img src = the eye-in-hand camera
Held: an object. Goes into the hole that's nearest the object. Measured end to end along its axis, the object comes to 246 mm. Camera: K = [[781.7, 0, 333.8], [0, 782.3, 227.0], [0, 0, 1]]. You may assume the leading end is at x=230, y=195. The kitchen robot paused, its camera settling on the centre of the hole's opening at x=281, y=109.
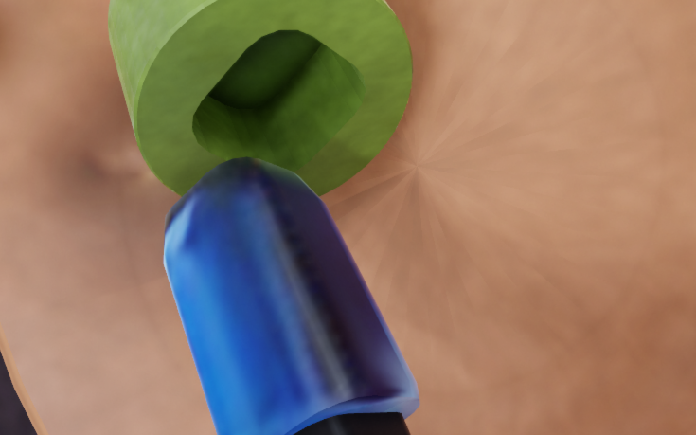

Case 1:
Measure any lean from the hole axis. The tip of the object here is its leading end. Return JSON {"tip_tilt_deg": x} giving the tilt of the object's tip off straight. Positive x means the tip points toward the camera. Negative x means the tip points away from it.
{"tip_tilt_deg": 11}
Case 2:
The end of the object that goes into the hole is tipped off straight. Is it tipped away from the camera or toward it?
toward
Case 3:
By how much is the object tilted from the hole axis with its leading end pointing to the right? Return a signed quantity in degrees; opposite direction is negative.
-1
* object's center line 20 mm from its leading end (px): x=272, y=297
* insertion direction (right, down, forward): [-0.33, -0.69, 0.64]
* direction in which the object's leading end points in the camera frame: [-0.38, -0.79, 0.49]
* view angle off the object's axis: 56 degrees
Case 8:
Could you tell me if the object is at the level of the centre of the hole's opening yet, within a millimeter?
no
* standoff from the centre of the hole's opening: 16 mm
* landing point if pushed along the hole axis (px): x=209, y=136
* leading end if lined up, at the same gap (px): x=308, y=165
